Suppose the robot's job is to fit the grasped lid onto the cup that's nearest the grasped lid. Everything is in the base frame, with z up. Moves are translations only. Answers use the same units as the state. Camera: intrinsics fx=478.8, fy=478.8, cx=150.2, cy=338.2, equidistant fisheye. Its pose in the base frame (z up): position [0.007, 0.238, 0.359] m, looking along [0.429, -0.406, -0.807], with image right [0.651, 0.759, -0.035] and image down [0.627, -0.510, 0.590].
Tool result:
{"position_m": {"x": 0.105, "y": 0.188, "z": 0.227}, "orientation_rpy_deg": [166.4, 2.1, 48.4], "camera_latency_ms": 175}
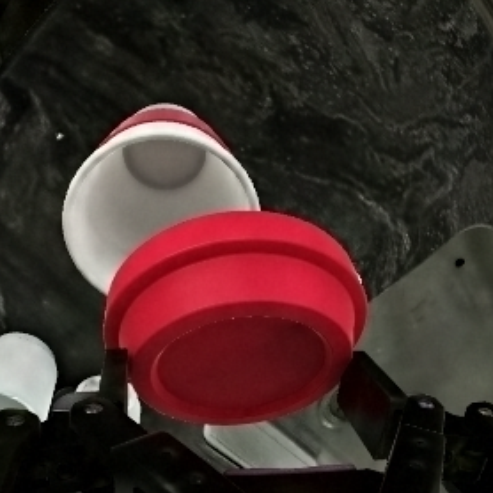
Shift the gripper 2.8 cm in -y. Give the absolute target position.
{"x": 0.105, "y": 0.160, "z": 0.227}
